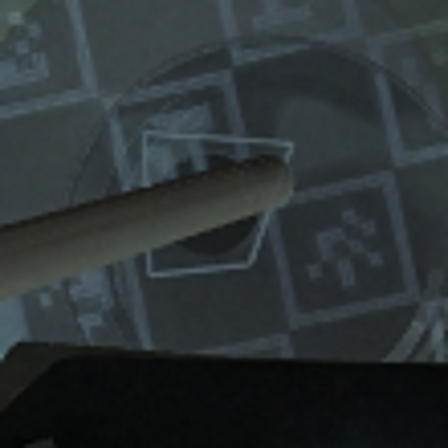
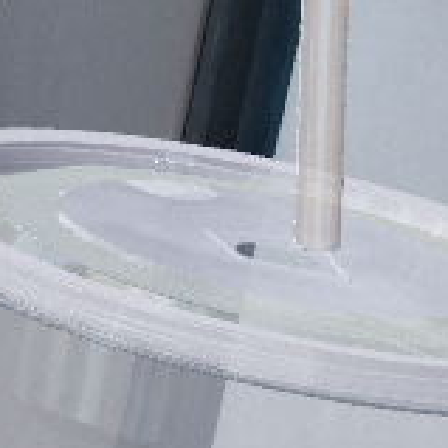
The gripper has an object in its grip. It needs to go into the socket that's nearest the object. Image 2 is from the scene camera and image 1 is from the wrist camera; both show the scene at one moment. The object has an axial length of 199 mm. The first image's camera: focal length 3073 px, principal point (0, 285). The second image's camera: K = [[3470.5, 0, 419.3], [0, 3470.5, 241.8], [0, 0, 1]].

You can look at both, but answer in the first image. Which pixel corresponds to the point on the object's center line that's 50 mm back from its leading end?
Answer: (133, 222)

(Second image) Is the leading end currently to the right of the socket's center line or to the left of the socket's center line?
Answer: Right

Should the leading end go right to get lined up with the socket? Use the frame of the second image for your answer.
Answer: No

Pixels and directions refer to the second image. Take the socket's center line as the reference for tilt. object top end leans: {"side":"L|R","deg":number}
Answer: {"side":"L","deg":10}

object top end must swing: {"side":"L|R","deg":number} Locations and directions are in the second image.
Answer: {"side":"R","deg":10}

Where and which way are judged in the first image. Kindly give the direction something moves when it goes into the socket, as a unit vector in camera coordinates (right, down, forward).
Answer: [0.16, 0.00, 0.99]

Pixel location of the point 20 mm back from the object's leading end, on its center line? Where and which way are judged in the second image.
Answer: (322, 86)

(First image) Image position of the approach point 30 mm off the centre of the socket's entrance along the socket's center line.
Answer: (182, 179)

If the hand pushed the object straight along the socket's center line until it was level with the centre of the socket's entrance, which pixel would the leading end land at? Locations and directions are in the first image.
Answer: (269, 182)

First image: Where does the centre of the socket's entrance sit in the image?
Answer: (209, 189)

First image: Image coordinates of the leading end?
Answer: (267, 181)

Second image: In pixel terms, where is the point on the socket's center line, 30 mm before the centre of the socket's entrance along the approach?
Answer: (338, 22)

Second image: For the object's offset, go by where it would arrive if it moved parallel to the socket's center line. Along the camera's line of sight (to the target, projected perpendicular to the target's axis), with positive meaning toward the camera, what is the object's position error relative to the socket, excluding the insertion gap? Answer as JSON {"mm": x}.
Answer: {"mm": 5.8}

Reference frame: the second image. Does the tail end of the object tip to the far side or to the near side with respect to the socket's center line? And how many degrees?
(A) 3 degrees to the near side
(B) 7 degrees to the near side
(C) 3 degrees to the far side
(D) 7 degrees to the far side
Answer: D

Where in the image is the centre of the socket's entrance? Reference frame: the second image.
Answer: (290, 253)

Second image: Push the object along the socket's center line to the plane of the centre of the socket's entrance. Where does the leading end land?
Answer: (312, 268)

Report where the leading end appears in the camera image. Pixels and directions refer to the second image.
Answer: (316, 247)

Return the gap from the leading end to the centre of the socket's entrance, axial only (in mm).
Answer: 2.7 mm
